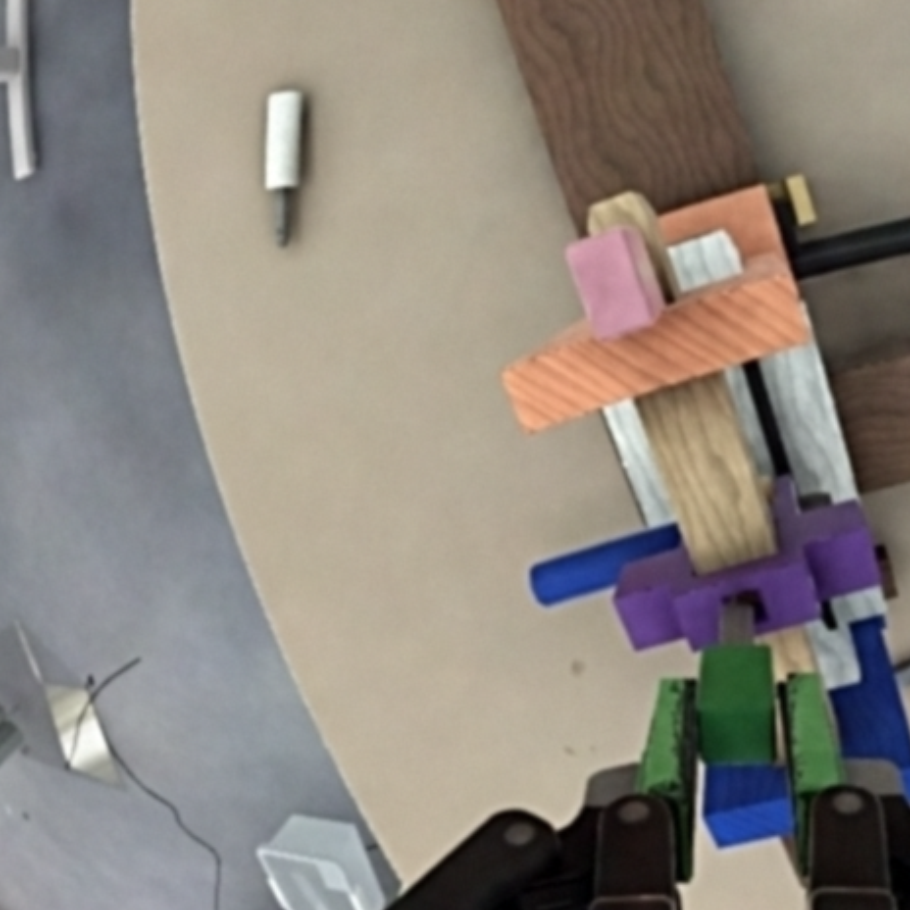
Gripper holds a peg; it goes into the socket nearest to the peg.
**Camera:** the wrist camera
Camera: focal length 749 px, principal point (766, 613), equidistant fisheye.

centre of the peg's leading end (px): (737, 610)
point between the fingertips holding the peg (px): (738, 712)
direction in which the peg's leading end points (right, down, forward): [-0.03, -0.50, 0.87]
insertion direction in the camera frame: [-0.02, -0.50, 0.87]
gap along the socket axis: 1.1 mm
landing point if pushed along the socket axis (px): (737, 608)
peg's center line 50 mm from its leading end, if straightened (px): (735, 733)
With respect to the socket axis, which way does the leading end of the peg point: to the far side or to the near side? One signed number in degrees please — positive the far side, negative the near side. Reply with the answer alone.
0
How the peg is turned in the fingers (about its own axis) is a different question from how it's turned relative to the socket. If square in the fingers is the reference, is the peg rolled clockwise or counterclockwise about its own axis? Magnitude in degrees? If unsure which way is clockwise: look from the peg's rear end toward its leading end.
counterclockwise, 1 degree
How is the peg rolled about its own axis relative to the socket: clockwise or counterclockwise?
clockwise
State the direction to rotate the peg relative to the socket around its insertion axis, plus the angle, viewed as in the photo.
counterclockwise, 16°
